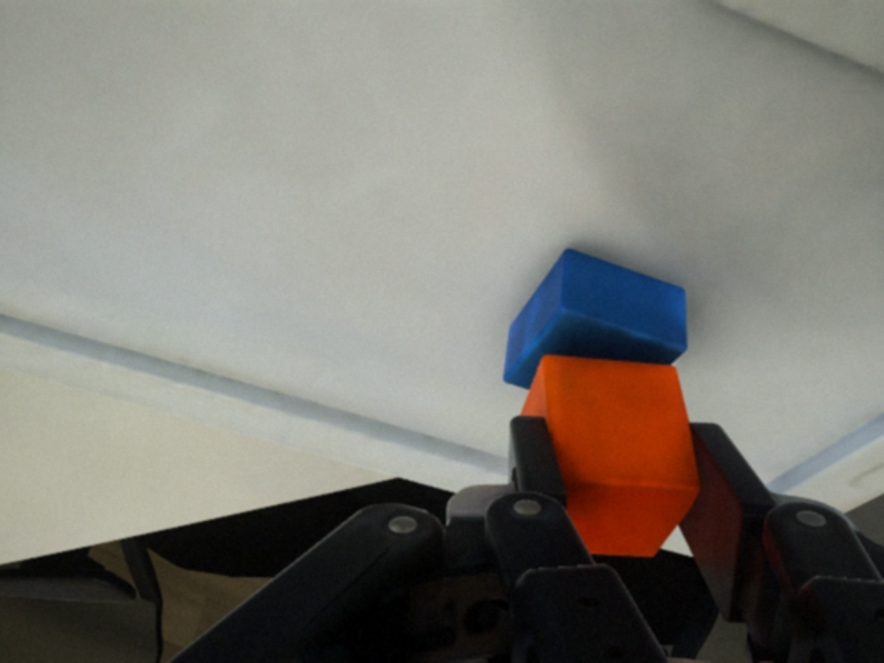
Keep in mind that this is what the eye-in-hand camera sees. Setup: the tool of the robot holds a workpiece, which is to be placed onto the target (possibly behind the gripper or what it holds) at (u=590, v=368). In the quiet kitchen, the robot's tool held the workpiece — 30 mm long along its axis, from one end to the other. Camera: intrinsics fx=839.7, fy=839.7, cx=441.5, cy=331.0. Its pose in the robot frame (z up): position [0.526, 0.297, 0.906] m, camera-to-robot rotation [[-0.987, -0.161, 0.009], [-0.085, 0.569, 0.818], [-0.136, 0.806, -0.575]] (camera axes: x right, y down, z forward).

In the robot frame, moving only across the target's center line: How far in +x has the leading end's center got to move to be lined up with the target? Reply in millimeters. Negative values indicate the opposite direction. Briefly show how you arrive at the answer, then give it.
Move right ≈ -0.2 mm, along [-0.98, -0.21, 0.00]
Move away from the camera ≈ -3.2 mm, along [-0.21, 0.98, 0.00]
x: -0.2 × -0.98 + -3.2 × -0.21 = 0.9 mm
So: 0.9
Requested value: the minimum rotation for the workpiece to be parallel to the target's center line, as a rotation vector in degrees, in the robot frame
[-6, 8, 0]
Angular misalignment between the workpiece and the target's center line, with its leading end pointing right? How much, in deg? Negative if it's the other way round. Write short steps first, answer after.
Leading end at (590, 399)
30 mm back along its center line: (609, 523)
If it were straight, that would be at (585, 527)
The difference has a component of 23.8 px right
At about 5.13 px/mm, that's 23.8 / 5.13 = 4.6 mm
Its tail end leans asin(4.6 / 30) = 9° that way, so its leading end points left
So: -9
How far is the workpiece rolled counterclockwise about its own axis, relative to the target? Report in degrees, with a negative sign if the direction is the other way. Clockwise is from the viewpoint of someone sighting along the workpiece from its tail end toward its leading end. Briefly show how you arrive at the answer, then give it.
Across its leading end, its midline runs from (526, 394) to (653, 404)
Matched to the target, that would run from (530, 386) to (648, 411)
So it's rolled about 11° counterclockwise
So: 11
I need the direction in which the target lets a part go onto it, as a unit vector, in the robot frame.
[0.00, 0.00, -1.00]
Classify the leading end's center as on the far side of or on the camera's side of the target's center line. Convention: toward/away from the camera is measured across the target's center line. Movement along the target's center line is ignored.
Far side
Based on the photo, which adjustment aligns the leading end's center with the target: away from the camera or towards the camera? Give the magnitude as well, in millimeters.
3.2 mm towards
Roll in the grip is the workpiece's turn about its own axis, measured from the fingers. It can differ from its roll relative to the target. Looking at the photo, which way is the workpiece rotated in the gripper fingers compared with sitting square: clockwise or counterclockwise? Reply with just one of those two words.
clockwise
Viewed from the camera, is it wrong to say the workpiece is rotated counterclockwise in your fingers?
Yes
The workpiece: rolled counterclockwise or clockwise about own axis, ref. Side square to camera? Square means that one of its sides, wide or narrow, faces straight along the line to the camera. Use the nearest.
Clockwise
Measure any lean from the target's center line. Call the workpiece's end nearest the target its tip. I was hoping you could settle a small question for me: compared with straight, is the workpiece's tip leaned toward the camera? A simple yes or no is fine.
No
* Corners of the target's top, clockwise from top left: (561, 308), (691, 351), (615, 419), (500, 384)
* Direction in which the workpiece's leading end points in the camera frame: [-0.01, -0.76, 0.65]
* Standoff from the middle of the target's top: 6.0 mm
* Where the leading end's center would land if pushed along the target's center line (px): (591, 376)
